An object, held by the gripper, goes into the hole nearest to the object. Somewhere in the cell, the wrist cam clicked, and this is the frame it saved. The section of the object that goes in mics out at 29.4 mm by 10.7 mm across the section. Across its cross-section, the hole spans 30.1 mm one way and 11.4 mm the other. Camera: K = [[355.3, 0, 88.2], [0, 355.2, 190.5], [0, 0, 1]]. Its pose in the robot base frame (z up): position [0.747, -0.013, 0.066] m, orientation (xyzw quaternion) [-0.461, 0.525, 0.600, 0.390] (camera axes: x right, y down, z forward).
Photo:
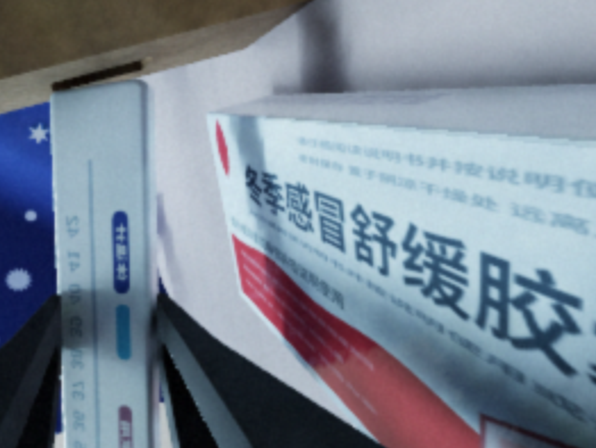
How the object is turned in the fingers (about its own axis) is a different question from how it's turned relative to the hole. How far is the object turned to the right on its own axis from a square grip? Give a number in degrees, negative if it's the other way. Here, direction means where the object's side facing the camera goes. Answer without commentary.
-21
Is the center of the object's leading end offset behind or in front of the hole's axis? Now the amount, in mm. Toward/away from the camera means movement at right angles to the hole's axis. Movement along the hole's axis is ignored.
Can't tell exactly from this view: somewhere between 11.0 mm in front and 0.0 mm. A closer look or another angle would help.
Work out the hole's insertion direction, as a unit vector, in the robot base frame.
[0.99, 0.10, 0.00]
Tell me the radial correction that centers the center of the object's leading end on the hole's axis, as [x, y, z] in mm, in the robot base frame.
[-0.3, 3.3, -0.5]
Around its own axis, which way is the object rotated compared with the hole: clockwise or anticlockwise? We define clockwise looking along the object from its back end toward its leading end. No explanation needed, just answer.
anticlockwise
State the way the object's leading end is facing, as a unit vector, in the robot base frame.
[0.97, 0.04, -0.24]
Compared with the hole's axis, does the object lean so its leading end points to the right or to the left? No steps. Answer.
right
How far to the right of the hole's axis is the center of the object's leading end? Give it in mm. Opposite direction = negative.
-0.2
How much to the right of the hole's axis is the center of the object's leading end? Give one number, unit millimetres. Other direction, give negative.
-0.2
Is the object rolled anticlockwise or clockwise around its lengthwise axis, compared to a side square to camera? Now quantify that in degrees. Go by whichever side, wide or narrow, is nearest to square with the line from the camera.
20° anticlockwise
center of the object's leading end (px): [102, 85]
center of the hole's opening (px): [100, 76]
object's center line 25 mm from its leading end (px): [104, 172]
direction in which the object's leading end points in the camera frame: [-0.04, -0.99, -0.11]
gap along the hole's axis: 3.5 mm
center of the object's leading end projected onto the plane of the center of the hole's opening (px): [98, 73]
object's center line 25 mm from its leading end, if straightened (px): [125, 169]
